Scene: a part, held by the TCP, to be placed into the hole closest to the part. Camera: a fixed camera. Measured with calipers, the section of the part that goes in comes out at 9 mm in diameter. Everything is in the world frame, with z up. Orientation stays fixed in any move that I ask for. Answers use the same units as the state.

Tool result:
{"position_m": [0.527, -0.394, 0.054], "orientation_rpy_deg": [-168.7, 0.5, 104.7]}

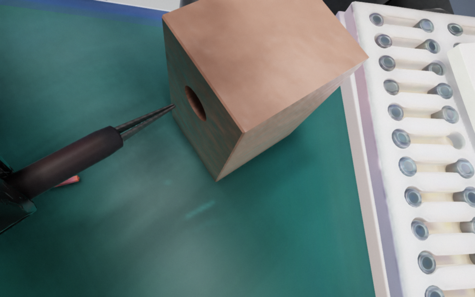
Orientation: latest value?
[-168.7, 0.5, 104.7]
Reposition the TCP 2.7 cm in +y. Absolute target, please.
[0.527, -0.367, 0.054]
